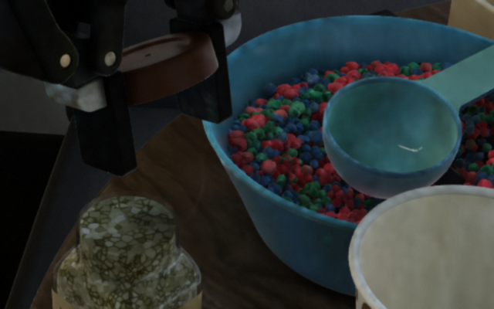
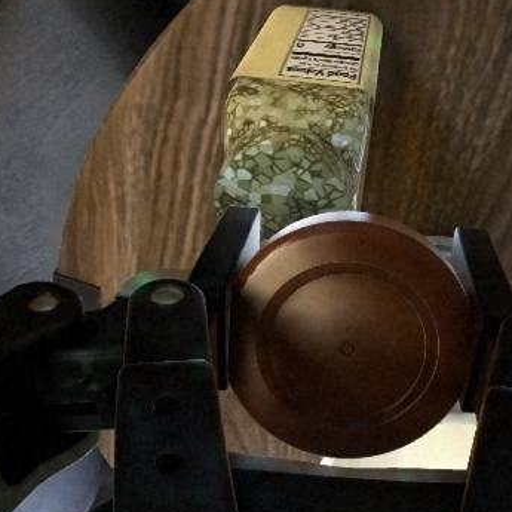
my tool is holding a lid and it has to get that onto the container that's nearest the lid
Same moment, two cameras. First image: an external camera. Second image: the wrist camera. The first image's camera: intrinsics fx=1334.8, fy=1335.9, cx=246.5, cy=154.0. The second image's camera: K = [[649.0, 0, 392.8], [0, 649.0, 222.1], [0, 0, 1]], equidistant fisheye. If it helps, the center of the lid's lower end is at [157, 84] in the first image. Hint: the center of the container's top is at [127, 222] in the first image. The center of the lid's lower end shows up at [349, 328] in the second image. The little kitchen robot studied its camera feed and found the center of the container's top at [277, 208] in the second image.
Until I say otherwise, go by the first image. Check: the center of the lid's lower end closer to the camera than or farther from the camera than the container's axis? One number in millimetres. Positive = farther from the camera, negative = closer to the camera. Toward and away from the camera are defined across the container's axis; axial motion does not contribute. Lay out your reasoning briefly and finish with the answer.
The first image: leading end at [157, 84], container at [127, 222]
The second image: leading end at [349, 328], container at [277, 208]
Let g be the gap along the axis, d the offset away from the first image's camera, and s the offset to the right in the first image
s ≈ 10.0 mm
In the first image it looks 47.7 mm out along the axis: 0.78 g + 0.62 d - 0.01 s = 47.7
In the second image it looks 17.8 mm out along the axis: 0.59 g - 0.68 d + 0.43 s = 17.8
Solving: g = 45.6 mm, d = 19.7 mm
So: 19.7
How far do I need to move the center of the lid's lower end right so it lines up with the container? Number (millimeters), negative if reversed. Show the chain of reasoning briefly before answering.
Leading end at [157, 84], container at [127, 222]
Gap along the axis ≈ 45.4 mm
Pushed straight on, it lands at [156, 188]
Its miss has a component of 28.0 px right
Scale that way ≈ 2.78 px/mm
Offset = 28.0 / 2.78 = 10.1 mm
So: -10.1
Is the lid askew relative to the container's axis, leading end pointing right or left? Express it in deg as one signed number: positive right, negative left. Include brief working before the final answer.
Leading end at [157, 84]
10 mm back along its center line: [148, 57]
If it were straight, that would be at [158, 59]
The difference has a component of 9.1 px left
At about 2.92 px/mm, that's 9.1 / 2.92 = 3.1 mm
Its rear end leans asin(3.1 / 10) = 18° that way, so its leading end points right
So: 18
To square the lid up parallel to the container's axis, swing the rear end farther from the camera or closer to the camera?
closer
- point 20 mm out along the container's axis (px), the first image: [127, 176]
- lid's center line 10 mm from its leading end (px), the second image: [347, 346]
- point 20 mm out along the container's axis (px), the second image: [262, 258]
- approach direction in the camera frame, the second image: [0.02, -0.58, 0.81]
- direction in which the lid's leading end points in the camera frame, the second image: [-0.04, -0.16, 0.99]
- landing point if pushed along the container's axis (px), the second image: [363, 195]
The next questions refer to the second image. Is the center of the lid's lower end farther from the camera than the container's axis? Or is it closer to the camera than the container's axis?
closer
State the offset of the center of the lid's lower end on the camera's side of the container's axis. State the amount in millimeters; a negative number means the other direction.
9.2
